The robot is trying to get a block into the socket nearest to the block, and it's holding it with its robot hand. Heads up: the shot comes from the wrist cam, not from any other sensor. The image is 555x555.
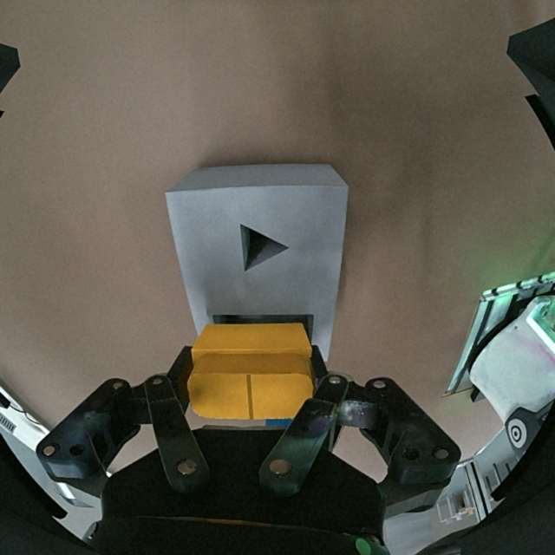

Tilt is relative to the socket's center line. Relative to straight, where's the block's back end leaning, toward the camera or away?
It's leaning toward the camera.
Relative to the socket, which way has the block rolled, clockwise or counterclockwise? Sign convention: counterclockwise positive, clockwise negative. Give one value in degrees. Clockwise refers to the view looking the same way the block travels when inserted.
-1
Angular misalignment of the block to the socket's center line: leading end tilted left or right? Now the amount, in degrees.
0 deg
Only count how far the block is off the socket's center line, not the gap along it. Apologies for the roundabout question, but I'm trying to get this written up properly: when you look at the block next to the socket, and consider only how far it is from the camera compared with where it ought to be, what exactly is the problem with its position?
It's too far from the camera
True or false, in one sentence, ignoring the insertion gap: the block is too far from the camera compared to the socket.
True, it is too far from the camera.
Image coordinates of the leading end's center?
[254, 346]
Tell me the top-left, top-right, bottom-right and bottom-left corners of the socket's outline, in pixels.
[212, 314], [314, 314], [310, 349], [220, 349]
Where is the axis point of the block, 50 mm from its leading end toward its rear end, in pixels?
[250, 389]
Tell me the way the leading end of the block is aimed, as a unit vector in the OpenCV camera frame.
[-0.04, -0.20, 0.98]
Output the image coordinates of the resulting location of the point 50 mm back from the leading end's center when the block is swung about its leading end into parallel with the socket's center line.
[248, 414]
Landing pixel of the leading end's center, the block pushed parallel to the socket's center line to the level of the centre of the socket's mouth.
[255, 335]
